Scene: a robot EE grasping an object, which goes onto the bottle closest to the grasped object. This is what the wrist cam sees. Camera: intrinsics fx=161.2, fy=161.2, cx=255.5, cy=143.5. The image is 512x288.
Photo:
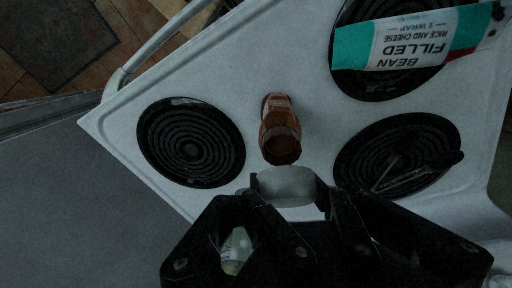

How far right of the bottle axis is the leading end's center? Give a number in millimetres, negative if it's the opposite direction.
-0.5
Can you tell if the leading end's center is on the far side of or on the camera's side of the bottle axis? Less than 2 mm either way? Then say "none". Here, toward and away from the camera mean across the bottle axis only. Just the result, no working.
none
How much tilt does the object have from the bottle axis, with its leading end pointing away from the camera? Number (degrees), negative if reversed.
-26.9
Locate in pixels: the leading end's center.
(284, 176)
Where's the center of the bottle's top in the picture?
(281, 151)
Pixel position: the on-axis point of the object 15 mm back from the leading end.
(286, 192)
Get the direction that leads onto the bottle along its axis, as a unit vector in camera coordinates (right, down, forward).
[0.06, -0.52, 0.85]
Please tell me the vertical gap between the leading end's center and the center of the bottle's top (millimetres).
44.0
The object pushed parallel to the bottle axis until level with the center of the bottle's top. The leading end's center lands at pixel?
(281, 151)
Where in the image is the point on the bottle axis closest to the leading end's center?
(284, 176)
